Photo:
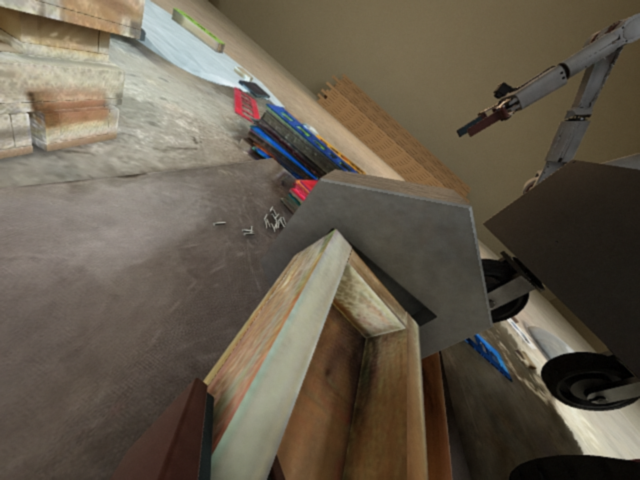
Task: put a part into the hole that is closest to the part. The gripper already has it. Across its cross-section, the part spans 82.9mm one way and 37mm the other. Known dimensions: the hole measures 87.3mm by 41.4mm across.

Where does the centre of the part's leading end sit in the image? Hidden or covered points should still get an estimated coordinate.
(356,290)
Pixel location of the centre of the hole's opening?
(363,290)
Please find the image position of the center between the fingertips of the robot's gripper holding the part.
(205,451)
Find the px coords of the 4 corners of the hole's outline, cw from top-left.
(332,227), (438,316), (389,343), (297,266)
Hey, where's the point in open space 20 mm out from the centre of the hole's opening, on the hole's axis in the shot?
(359,311)
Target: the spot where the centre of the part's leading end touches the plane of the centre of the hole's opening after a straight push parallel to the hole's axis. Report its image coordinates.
(357,283)
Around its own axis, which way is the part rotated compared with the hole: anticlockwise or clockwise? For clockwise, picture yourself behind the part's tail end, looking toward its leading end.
clockwise
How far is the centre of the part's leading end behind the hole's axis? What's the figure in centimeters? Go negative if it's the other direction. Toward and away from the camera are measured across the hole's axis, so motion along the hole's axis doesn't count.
-0.4
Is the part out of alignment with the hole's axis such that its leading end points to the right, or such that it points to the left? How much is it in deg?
1.2 degrees right
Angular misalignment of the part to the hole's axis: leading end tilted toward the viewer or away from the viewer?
toward
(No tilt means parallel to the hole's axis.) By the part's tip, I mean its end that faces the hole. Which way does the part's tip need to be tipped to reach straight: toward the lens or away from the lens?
Away from the lens, by 6.5°.
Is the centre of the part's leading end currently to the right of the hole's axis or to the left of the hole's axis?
left
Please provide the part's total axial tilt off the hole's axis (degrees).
6.6
